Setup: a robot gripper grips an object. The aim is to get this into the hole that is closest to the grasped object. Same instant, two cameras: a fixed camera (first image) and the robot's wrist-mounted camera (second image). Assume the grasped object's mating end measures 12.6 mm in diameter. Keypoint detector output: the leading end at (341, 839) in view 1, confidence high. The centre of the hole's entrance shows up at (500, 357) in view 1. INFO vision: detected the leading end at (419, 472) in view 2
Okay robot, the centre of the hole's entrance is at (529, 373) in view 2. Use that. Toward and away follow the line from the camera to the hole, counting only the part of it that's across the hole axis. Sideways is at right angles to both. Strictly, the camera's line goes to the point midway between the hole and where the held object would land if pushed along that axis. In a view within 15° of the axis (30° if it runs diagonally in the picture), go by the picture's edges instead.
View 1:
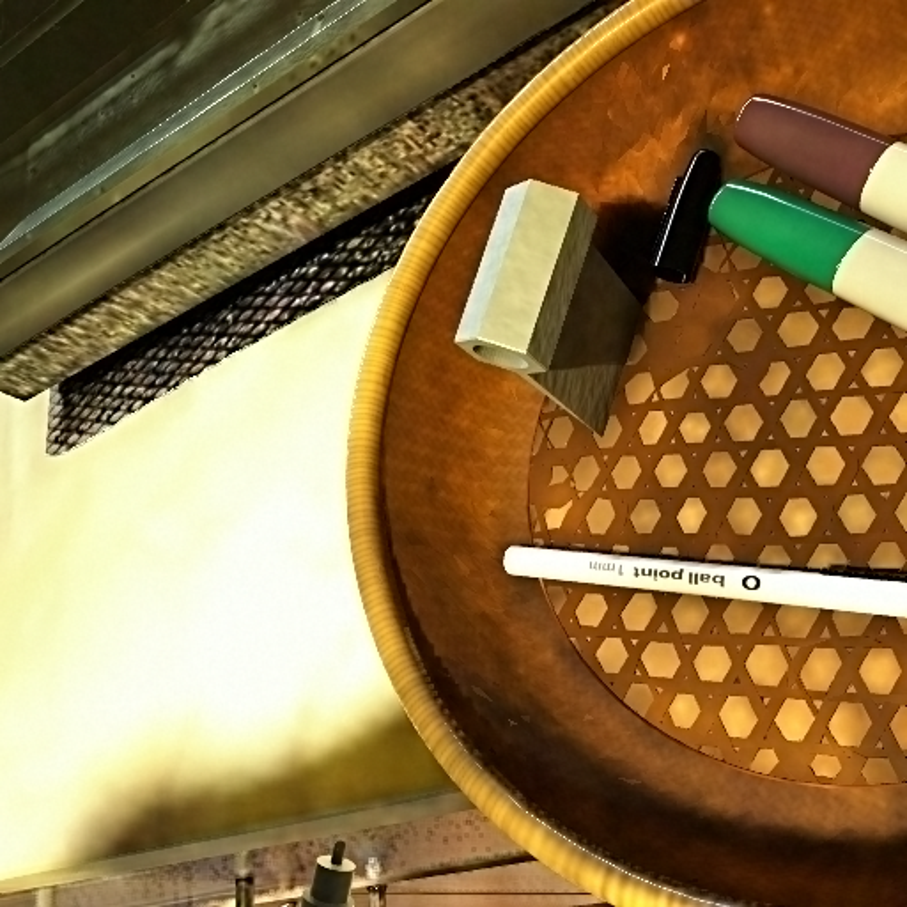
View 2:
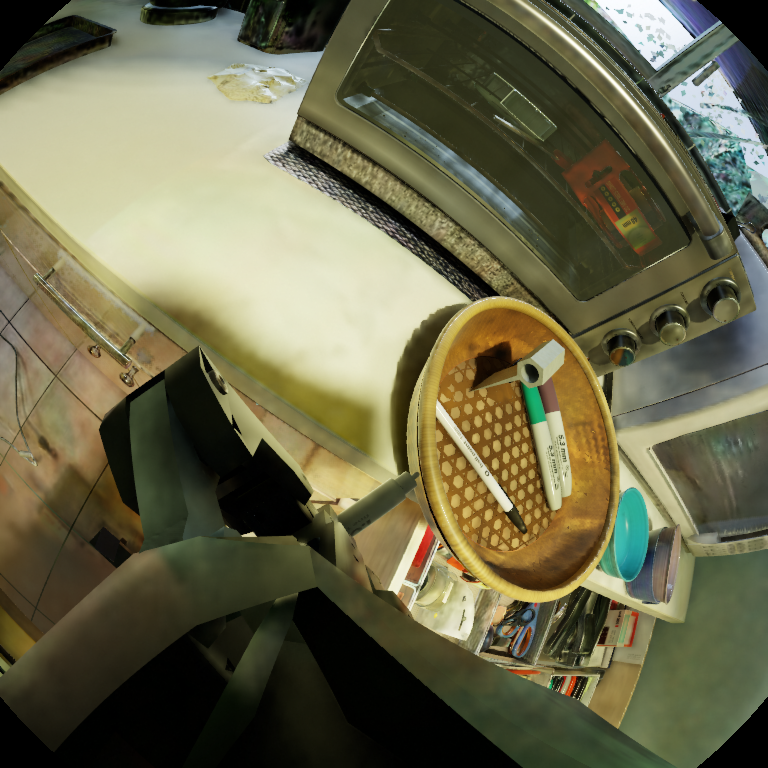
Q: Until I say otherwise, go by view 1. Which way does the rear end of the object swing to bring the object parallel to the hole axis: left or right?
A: left
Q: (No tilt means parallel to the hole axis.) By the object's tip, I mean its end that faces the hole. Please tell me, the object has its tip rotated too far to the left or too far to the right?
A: Too far to the left.
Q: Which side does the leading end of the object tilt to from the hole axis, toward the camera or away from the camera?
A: toward
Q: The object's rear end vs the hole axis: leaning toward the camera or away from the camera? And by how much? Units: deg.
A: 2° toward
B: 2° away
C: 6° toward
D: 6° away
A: D
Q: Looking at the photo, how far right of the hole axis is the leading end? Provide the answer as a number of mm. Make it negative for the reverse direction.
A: 0.5
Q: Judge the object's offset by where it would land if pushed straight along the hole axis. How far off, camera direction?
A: 3.9 mm too close to the camera.
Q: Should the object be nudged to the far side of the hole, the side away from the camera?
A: Yes
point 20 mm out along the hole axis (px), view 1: (475, 432)
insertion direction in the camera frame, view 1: [0.32, -0.94, 0.14]
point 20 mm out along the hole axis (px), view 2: (516, 384)
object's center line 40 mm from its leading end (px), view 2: (350, 521)
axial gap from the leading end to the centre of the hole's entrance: 120.3 mm
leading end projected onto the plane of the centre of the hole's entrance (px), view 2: (534, 375)
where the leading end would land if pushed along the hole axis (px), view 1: (503, 354)
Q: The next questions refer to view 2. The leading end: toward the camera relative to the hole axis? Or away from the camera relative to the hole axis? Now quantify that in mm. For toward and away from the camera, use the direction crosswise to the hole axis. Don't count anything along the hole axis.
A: toward, 1.9 mm
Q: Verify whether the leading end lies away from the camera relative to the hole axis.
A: no
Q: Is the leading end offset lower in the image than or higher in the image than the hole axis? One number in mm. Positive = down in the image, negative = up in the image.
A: 3.5
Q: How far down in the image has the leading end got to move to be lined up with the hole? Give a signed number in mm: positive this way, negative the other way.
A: -3.5
